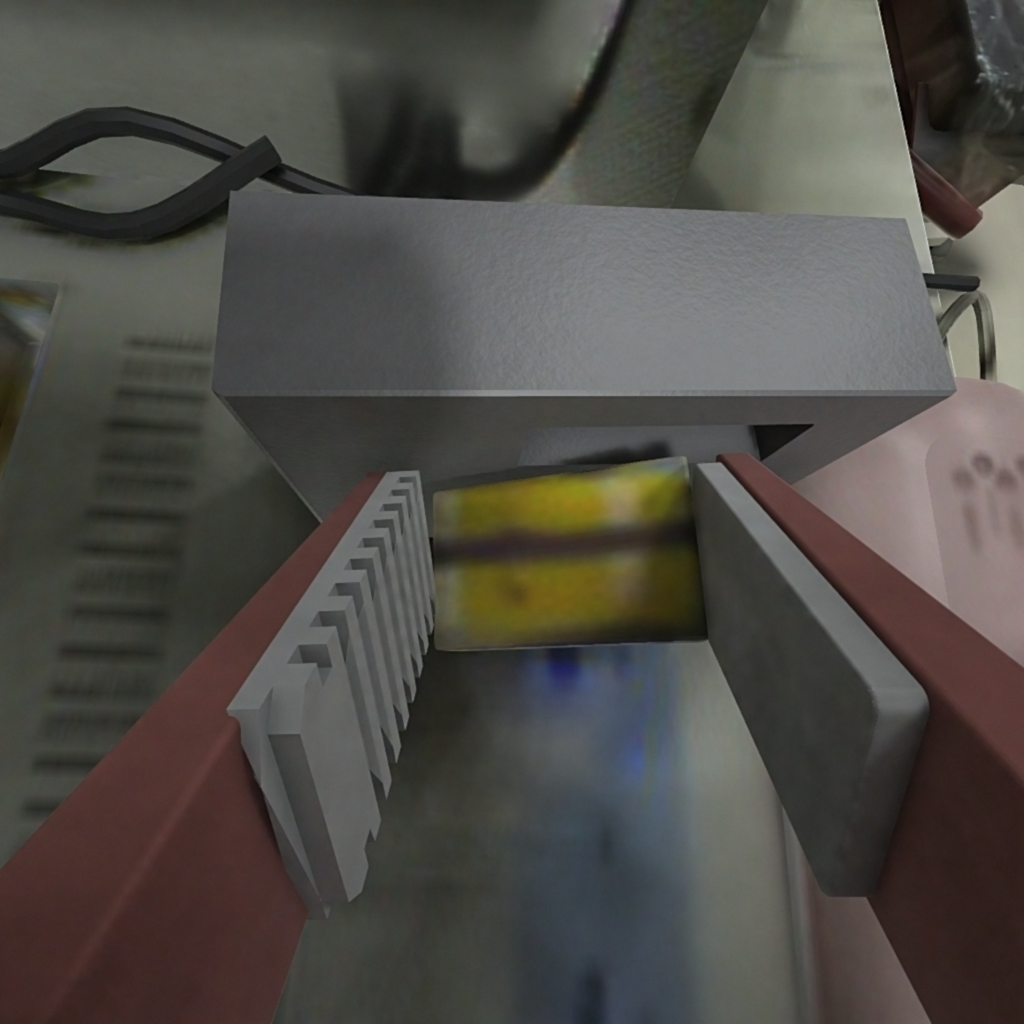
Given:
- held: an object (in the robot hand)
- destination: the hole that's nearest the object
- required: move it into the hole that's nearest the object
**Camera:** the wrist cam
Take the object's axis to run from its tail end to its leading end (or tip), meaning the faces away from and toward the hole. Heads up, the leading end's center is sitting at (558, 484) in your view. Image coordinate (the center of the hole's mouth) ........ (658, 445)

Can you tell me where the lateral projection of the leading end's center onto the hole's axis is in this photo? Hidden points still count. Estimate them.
(662, 474)

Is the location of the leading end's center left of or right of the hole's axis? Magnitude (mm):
Left, 14.4 mm

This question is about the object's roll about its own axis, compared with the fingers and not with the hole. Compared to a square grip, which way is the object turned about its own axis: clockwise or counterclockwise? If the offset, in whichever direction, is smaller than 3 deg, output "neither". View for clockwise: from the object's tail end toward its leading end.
Counterclockwise

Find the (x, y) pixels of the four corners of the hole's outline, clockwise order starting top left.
(530, 425), (816, 423), (760, 462), (517, 465)

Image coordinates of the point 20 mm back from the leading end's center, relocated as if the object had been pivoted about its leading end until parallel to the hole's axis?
(570, 628)

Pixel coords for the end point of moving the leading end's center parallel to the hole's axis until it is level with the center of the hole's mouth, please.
(556, 455)

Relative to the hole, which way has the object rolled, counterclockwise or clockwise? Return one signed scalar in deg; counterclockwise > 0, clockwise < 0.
22.0

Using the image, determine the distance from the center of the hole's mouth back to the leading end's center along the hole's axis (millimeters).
4.3 mm

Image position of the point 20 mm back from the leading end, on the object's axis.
(570, 628)

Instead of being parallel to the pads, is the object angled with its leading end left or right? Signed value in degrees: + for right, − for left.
-1.6

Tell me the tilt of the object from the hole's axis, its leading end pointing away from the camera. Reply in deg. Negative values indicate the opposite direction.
-0.5

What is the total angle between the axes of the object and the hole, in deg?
0.6 deg

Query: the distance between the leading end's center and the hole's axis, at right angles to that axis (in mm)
14.5 mm
